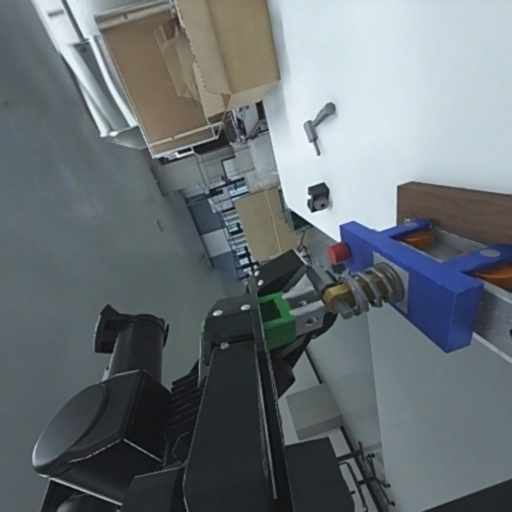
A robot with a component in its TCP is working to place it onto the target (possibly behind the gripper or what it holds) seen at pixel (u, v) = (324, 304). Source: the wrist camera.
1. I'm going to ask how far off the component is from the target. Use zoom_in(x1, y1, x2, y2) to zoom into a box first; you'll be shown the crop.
zoom_in(260, 270, 360, 370)
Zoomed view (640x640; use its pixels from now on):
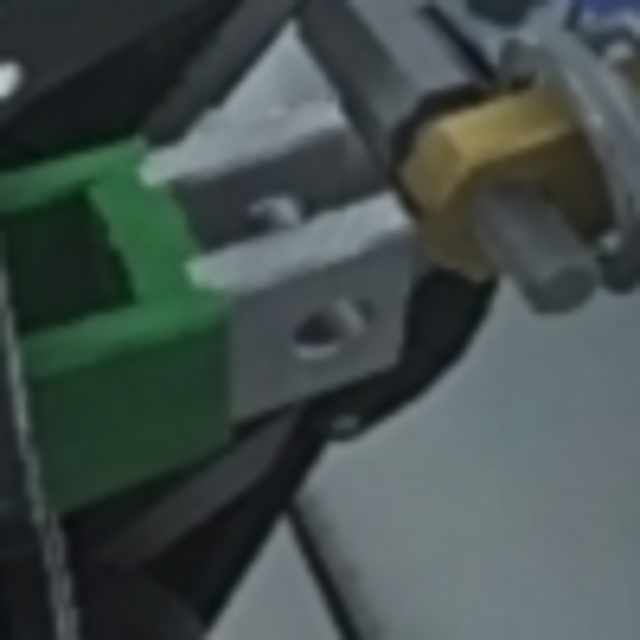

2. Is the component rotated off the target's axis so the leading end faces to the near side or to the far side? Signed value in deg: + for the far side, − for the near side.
7

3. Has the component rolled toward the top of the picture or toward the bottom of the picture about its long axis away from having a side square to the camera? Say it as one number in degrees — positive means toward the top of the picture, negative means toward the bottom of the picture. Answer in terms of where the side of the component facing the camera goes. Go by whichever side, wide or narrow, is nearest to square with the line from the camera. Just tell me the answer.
31
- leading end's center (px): [365, 228]
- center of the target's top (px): [413, 218]
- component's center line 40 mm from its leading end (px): [22, 346]
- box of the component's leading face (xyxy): [319, 89, 421, 365]
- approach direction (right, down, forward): [0.95, -0.31, 0.03]
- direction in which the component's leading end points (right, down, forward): [0.95, -0.28, 0.14]
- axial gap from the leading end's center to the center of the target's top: 4.9 mm
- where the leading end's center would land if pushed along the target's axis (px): [407, 214]
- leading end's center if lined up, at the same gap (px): [370, 233]
